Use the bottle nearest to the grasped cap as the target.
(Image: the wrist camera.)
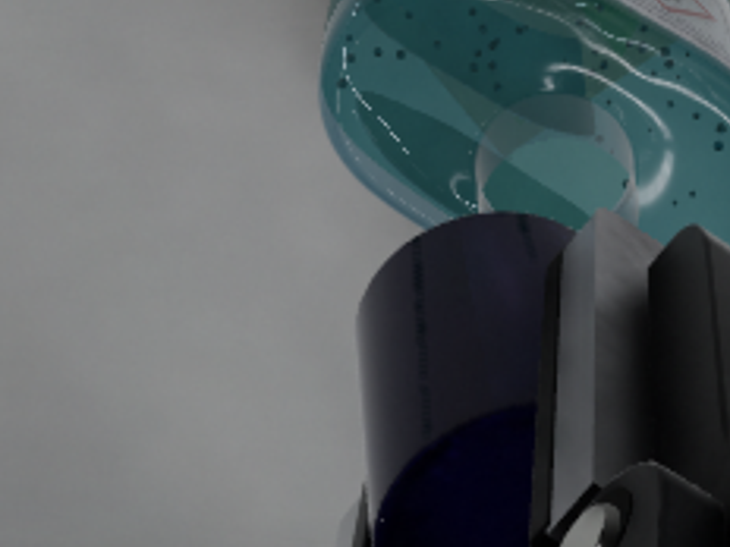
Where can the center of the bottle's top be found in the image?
(551, 168)
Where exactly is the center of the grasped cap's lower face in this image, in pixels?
(490, 326)
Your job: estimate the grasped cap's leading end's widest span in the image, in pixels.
274 px
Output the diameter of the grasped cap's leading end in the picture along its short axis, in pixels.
223 px
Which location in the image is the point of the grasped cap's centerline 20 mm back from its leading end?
(523, 483)
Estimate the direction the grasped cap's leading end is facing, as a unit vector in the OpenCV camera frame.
[-0.16, -0.42, 0.89]
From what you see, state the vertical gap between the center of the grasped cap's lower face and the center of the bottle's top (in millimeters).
32.3 mm
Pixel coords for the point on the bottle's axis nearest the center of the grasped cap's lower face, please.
(570, 338)
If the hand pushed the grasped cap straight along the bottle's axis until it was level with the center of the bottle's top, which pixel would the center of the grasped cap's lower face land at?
(484, 157)
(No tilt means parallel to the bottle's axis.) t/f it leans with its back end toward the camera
false
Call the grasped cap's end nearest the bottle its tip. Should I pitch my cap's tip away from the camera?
Yes.
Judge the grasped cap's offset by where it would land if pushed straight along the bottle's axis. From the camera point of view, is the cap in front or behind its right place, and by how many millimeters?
In front, 1.7 mm
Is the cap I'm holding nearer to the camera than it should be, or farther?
It's nearer than it should be.
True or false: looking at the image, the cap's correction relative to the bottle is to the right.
True
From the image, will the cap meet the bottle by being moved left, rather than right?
No
